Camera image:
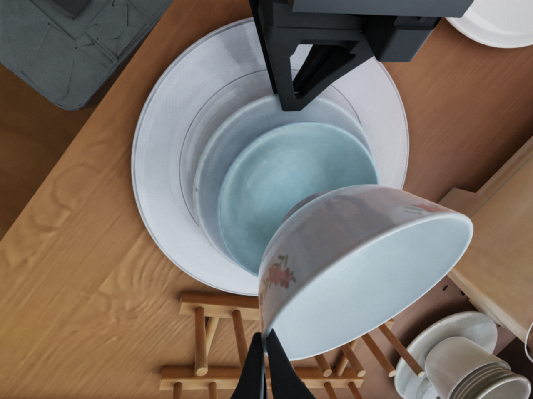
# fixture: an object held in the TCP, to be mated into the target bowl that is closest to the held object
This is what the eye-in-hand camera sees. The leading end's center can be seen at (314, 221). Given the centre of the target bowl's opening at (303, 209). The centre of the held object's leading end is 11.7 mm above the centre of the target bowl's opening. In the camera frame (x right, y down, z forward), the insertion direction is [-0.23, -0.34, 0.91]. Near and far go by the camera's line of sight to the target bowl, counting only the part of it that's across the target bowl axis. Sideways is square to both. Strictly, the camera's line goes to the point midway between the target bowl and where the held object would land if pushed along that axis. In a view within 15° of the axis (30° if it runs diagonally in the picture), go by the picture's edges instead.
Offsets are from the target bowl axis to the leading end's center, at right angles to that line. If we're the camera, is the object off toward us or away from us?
away from us

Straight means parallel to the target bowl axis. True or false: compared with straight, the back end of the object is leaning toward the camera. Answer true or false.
false

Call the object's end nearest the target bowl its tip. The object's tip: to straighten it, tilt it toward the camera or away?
Away, by 22°.
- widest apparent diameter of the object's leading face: 81 px
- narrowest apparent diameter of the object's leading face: 45 px
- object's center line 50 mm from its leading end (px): (361, 287)
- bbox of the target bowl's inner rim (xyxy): [221, 125, 377, 278]
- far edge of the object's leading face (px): (329, 234)
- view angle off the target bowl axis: 31°
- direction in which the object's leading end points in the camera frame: [-0.37, -0.63, 0.68]
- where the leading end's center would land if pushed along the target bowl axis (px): (307, 214)
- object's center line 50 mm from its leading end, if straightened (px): (355, 264)
